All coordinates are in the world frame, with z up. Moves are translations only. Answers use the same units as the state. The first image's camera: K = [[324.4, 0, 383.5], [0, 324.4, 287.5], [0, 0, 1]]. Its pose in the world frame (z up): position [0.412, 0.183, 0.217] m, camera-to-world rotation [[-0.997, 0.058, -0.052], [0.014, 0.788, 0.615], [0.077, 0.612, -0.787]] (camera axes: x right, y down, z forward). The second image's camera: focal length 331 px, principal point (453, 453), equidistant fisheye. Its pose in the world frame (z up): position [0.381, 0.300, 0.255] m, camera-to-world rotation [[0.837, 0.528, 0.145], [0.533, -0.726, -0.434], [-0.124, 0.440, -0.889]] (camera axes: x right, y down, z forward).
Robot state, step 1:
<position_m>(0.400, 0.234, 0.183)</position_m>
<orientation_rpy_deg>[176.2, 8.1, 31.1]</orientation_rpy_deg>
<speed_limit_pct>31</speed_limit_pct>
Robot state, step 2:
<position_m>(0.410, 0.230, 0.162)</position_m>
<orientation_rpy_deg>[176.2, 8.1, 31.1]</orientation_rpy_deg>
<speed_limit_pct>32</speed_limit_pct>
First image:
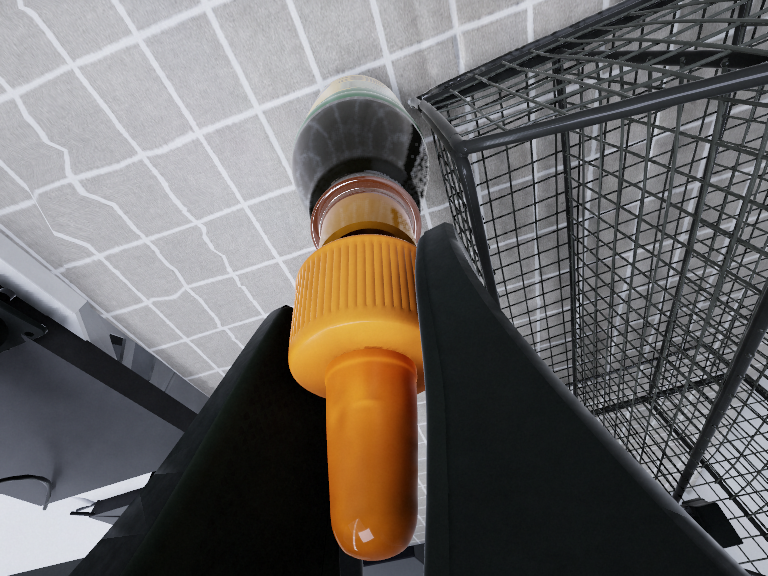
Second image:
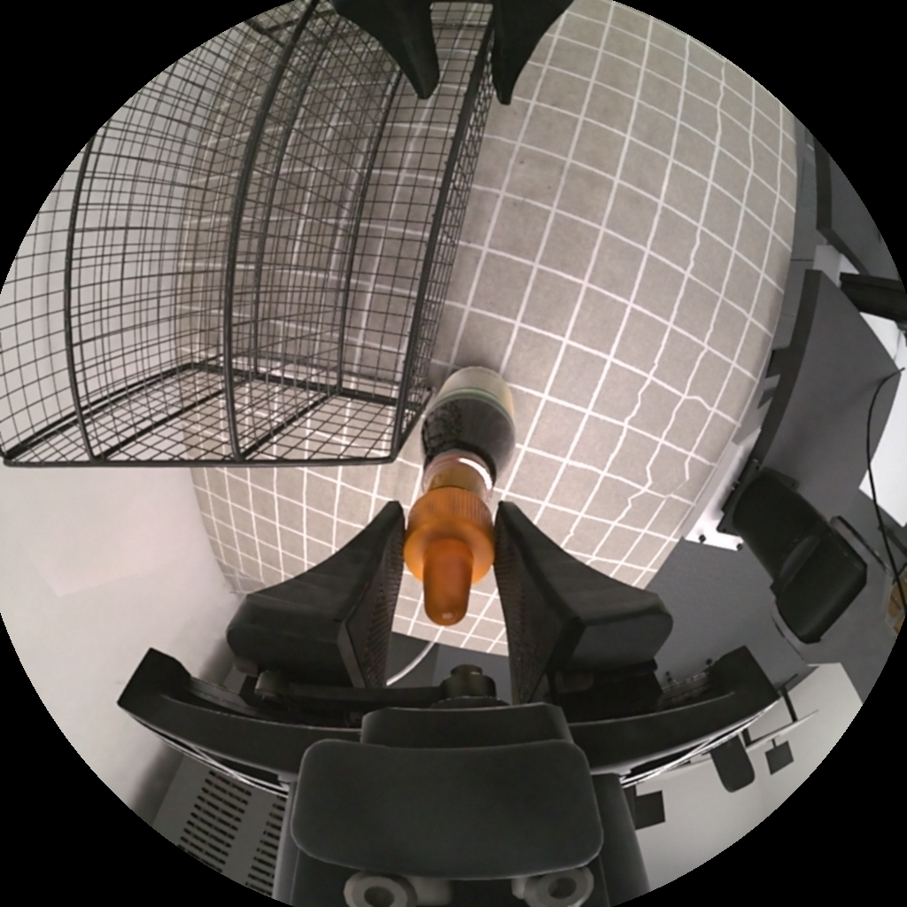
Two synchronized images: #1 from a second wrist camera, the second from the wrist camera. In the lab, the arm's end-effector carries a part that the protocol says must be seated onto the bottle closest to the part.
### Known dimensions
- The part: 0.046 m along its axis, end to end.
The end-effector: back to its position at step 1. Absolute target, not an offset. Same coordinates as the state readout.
(0.400, 0.234, 0.183)

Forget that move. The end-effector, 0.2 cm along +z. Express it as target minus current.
(0.000, 0.000, 0.002)

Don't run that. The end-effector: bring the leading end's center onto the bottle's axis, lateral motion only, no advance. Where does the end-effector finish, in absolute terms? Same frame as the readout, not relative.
(0.410, 0.230, 0.162)
